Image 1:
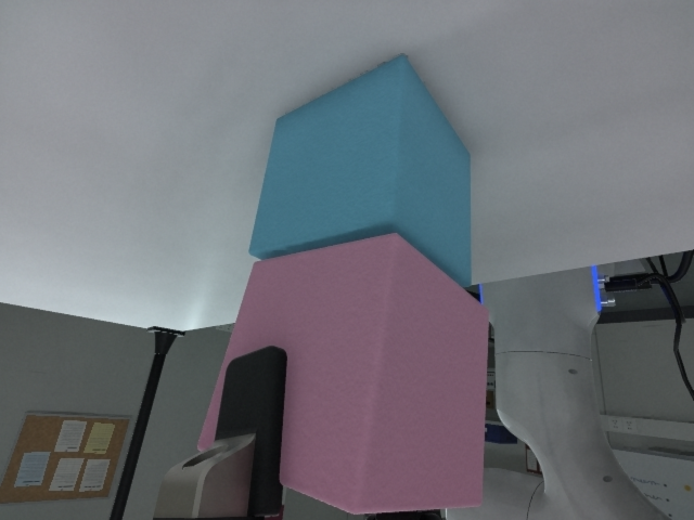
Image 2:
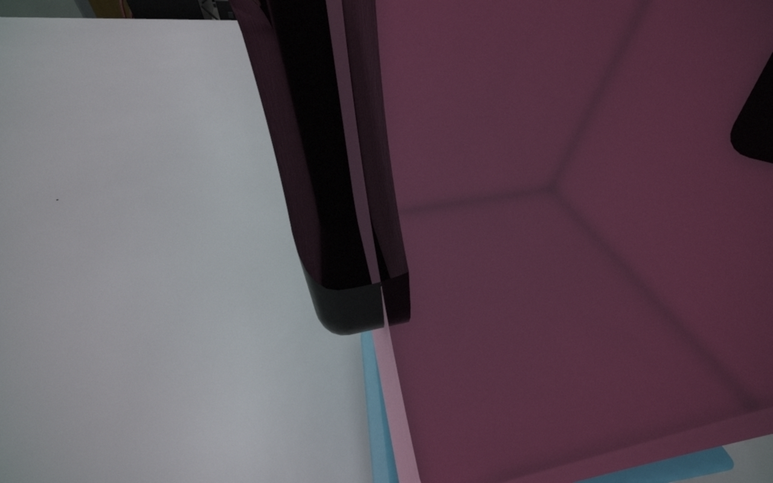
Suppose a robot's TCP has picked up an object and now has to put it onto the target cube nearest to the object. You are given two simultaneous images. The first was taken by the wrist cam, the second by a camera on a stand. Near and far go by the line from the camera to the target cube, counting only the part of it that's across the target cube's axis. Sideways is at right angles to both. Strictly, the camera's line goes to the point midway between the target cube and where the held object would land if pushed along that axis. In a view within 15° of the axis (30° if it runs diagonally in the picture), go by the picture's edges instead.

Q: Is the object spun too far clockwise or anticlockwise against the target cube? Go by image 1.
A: anticlockwise
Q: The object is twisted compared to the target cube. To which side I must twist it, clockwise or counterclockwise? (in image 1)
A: Clockwise
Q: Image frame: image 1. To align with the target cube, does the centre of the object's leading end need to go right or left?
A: left
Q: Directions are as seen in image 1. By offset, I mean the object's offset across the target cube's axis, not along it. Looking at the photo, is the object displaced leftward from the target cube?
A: No
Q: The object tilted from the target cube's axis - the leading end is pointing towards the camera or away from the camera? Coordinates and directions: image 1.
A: away
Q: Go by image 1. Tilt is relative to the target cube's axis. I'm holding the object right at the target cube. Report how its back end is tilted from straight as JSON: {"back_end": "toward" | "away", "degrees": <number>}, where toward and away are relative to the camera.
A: {"back_end": "toward", "degrees": 3}
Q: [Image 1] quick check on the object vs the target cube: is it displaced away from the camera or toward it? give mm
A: toward the camera, 3 mm
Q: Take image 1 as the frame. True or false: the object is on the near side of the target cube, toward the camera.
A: True
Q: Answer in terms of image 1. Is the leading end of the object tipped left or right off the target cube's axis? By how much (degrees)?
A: 4° right
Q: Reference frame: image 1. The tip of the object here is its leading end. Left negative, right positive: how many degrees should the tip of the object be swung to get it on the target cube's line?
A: -4°
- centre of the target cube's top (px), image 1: (362, 271)
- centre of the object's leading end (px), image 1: (371, 284)
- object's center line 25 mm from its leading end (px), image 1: (359, 355)
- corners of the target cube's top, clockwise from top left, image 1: (245, 254), (392, 222), (473, 287), (346, 298)
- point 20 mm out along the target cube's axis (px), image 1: (357, 325)
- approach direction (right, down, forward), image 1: [0.10, -0.93, 0.34]
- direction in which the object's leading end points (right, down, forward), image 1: [0.18, -0.90, 0.39]
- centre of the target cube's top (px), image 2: (506, 323)
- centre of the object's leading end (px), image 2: (504, 291)
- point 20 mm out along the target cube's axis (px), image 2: (546, 267)
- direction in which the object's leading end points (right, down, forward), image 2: [0.02, 0.67, 0.75]
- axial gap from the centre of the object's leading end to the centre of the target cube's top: 6 mm
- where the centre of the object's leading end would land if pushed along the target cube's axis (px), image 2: (495, 305)
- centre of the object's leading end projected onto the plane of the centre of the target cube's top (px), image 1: (373, 269)
